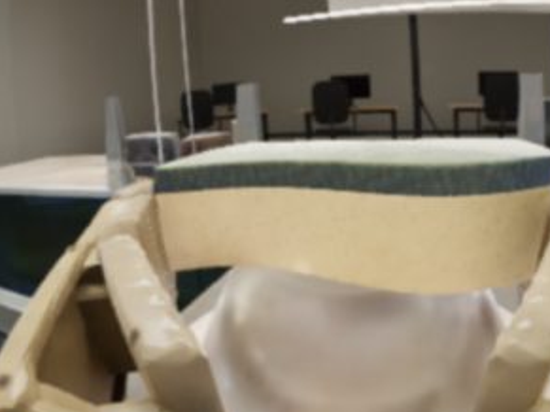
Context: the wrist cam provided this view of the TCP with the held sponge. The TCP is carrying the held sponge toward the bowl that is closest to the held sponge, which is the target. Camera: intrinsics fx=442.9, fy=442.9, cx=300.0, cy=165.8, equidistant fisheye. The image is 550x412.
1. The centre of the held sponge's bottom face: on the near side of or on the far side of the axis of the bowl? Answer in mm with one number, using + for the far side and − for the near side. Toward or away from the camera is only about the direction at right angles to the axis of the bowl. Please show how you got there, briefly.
Leading end at (352, 244), bowl at (354, 251)
Gap along the axis ≈ 5.7 mm
Pushed straight on, it lands at (353, 261)
Its miss has a component of 9.5 px to the near side
Scale that way ≈ 1.1 px/mm
Offset = 9.5 / 1.1 = 8.6 mm
=> -8.6
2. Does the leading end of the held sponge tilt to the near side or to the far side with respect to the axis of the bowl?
near side
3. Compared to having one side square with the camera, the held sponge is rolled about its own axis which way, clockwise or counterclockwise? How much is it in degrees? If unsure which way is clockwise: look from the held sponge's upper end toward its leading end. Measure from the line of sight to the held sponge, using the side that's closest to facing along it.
15° clockwise
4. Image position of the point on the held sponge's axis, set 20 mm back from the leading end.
(350, 182)
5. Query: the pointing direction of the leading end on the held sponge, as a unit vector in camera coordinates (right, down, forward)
[0.06, 0.99, 0.12]
